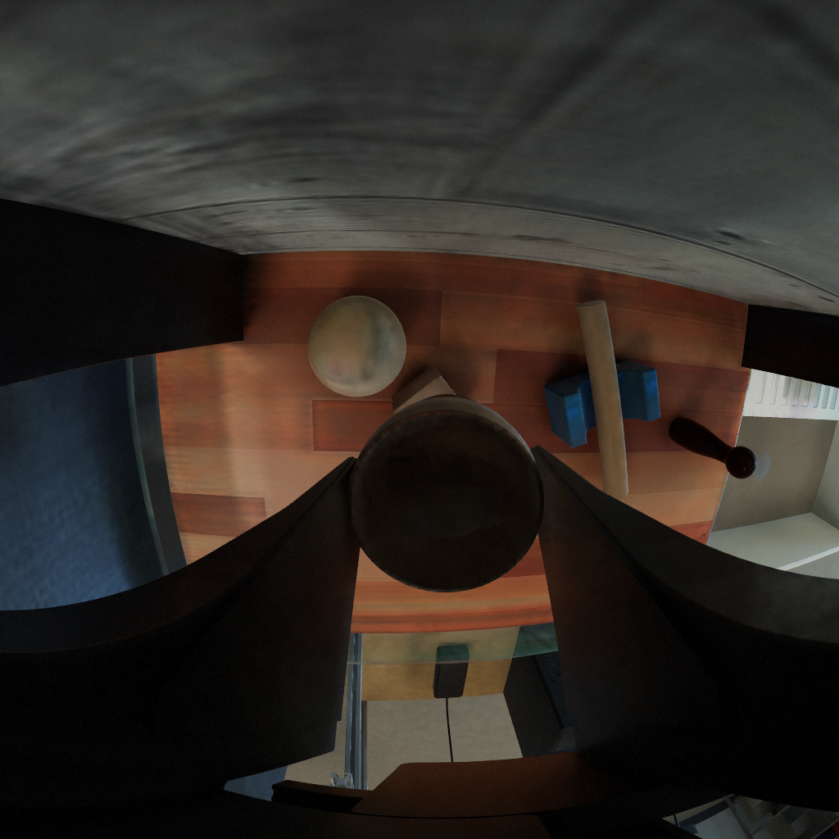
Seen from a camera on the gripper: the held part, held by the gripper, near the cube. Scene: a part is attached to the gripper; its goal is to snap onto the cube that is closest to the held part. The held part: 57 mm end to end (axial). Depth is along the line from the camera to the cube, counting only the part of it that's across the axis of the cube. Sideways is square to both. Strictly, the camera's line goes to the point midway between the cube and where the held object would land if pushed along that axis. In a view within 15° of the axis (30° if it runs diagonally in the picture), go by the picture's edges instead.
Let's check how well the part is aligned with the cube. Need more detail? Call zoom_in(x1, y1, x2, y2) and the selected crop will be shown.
zoom_in(260, 270, 570, 580)
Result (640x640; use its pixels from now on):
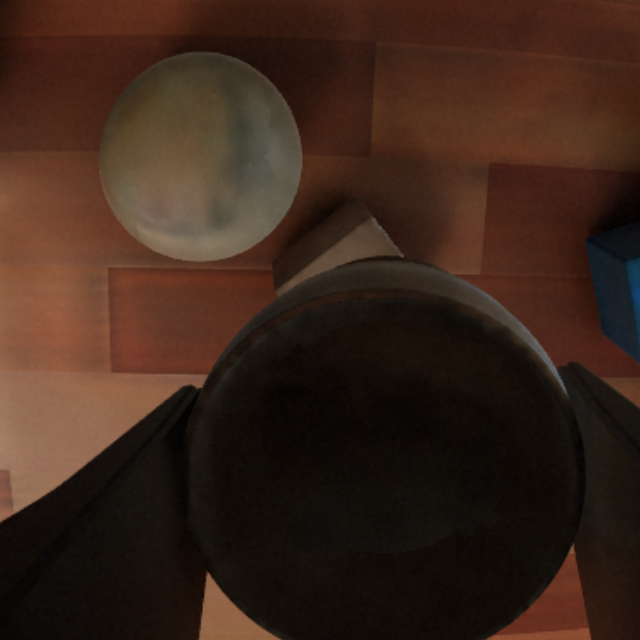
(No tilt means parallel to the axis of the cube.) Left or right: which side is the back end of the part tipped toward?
Left
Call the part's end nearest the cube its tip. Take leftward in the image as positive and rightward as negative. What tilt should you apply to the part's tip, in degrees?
6°
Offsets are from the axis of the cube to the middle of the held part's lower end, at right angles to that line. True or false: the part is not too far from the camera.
True
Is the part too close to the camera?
Yes.
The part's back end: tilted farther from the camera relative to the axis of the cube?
No
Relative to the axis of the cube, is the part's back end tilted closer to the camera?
Yes
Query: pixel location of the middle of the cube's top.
[360, 302]
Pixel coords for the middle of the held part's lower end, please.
[387, 371]
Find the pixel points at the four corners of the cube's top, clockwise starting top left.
[272, 290], [372, 215], [445, 314], [349, 385]
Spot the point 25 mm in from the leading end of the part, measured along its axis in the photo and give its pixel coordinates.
[385, 412]
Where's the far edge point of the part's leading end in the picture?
[428, 473]
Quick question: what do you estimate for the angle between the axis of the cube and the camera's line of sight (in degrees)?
17
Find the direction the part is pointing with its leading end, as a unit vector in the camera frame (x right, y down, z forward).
[0.07, -0.17, 0.98]
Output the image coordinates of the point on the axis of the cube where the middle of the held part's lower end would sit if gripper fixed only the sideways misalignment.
[393, 379]
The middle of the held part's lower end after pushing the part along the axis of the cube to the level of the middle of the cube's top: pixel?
[355, 296]
